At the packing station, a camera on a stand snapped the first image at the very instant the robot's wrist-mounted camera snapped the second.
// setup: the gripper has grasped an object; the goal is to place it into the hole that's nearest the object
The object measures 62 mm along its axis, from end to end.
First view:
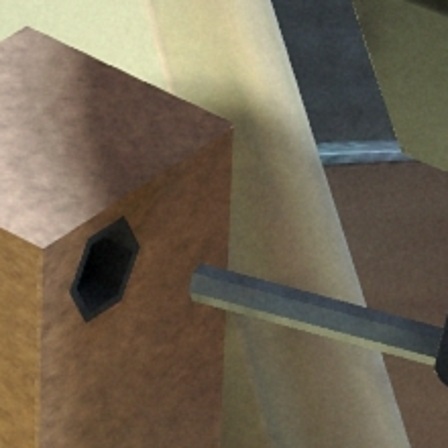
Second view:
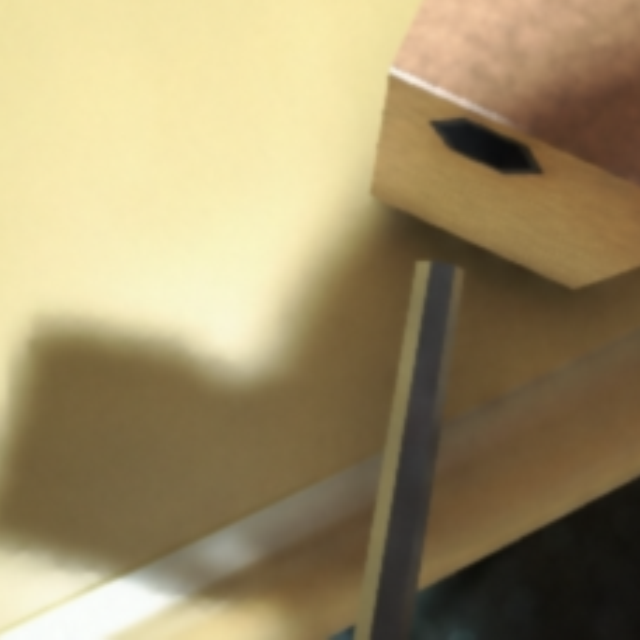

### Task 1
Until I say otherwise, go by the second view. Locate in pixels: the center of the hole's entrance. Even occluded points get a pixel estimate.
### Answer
[485, 147]
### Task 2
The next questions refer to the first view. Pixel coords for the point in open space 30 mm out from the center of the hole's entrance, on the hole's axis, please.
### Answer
[307, 369]
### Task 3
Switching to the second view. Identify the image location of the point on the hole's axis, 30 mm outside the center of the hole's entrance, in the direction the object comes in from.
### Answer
[357, 441]
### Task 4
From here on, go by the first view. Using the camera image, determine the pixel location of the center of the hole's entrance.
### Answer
[104, 269]
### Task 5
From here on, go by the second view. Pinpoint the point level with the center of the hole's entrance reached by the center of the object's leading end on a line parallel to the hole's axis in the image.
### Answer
[496, 137]
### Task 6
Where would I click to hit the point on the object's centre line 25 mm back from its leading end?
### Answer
[390, 574]
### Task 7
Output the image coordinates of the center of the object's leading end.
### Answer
[440, 265]
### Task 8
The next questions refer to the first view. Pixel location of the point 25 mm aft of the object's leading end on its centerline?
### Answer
[397, 336]
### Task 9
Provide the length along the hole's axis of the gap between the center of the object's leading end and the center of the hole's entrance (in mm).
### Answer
13.3 mm
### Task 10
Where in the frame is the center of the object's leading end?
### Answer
[196, 281]
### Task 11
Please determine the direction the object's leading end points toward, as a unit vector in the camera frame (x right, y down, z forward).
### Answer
[-0.90, -0.25, 0.35]
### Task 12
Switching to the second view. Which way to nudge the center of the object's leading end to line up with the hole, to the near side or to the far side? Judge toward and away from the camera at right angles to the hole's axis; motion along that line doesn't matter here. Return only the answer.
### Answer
far side
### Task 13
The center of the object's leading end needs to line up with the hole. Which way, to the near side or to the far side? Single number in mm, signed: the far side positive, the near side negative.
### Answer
+4.2
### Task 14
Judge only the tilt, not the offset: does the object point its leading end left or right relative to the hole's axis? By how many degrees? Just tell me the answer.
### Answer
left, 14°
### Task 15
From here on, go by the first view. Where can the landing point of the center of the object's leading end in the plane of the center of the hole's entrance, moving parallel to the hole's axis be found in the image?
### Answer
[107, 238]
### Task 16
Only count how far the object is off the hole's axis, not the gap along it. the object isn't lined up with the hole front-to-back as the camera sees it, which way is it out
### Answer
forward, toward the camera
